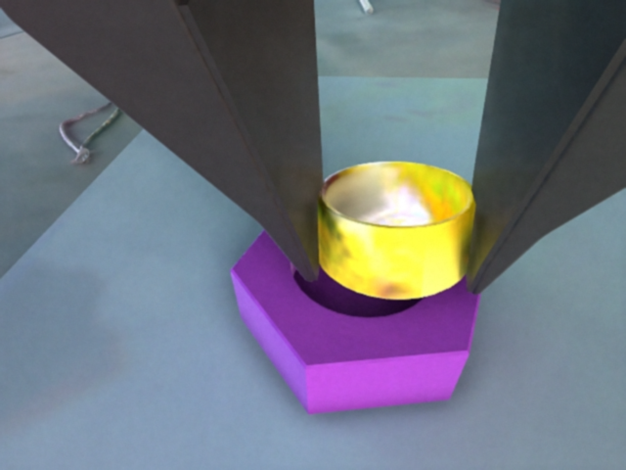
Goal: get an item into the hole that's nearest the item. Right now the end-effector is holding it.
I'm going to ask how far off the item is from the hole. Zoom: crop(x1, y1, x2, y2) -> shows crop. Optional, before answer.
crop(210, 120, 540, 450)
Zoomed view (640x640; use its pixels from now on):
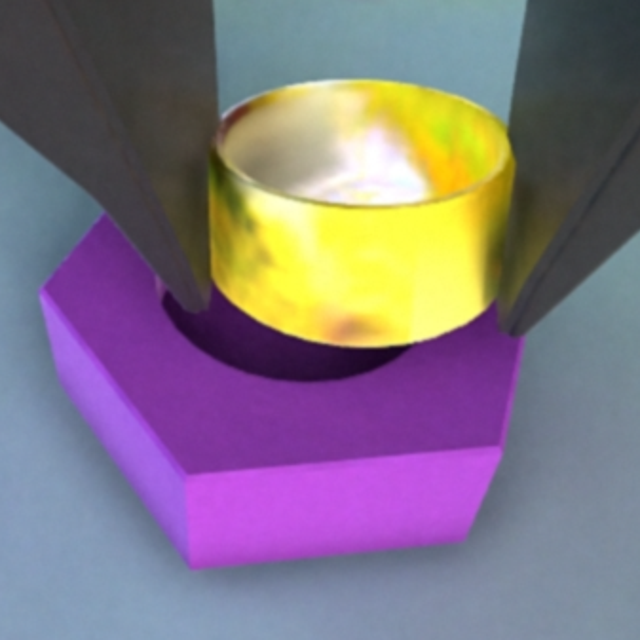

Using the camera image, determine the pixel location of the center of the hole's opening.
(295, 267)

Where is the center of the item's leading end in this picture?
(350, 255)

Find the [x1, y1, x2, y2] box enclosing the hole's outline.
[154, 178, 438, 382]

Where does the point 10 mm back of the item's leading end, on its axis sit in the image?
(354, 190)

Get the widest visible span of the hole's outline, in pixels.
285

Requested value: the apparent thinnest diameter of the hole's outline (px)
201

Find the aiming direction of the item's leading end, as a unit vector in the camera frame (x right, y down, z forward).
[0.05, 0.85, 0.53]

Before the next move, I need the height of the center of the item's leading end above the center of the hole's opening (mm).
5.8

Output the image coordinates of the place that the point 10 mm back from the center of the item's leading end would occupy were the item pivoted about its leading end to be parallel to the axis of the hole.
(359, 198)

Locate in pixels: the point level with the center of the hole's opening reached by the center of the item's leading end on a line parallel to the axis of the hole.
(346, 286)

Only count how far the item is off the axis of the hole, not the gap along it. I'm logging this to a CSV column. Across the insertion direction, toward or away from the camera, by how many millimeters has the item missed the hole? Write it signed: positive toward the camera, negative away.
2.4

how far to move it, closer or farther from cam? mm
farther, 2.4 mm

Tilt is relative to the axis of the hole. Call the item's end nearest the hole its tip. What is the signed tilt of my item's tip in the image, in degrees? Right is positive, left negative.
3.8°

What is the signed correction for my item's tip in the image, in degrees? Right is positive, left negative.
-3.8°

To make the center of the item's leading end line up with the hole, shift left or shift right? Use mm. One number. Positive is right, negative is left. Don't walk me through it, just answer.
-7.4

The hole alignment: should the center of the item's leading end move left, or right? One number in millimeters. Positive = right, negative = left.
-7.4

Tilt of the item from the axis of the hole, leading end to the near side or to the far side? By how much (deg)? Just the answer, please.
9.5° to the near side

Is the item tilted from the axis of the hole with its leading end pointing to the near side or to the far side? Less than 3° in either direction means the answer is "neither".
near side
